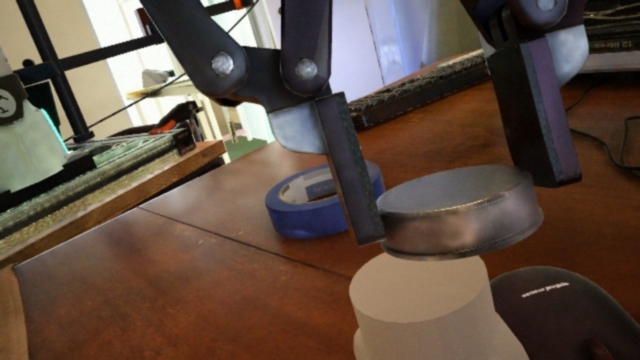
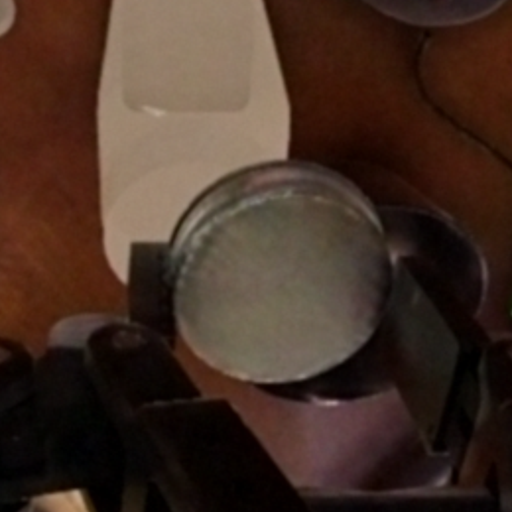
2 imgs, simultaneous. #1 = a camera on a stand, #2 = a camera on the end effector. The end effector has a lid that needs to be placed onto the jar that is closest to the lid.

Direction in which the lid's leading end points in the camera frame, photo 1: [0.26, 0.95, 0.17]
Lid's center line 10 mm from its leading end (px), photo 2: (283,289)

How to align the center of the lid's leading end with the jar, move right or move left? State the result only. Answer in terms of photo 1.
Left

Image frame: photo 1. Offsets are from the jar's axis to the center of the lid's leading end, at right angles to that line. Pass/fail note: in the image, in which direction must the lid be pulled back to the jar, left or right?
Left
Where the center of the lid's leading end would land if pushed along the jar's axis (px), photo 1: (464,256)
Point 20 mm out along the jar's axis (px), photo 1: (399,213)

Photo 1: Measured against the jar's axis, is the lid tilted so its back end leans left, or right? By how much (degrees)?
1° left

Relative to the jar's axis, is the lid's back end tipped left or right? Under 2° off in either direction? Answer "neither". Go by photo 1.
neither
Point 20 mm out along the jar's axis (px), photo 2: (197,307)

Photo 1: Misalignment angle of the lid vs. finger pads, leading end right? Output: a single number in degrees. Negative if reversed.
0

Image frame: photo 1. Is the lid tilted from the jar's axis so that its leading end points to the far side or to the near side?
Near side

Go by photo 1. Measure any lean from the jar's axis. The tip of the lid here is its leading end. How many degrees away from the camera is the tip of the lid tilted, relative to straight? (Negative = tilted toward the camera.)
-9°
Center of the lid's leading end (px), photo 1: (458,228)
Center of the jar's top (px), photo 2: (195,240)
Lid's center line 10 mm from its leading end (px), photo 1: (450,193)
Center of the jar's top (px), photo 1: (415,277)
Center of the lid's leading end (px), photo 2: (275,262)

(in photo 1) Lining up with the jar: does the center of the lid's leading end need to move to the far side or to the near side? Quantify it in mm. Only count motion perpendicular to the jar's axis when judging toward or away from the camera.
6.4 mm to the near side

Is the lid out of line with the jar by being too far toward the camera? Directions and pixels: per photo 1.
No
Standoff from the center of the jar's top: 8.9 mm
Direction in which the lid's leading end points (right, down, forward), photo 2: [0.02, -0.49, 0.87]
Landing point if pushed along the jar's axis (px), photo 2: (271,233)
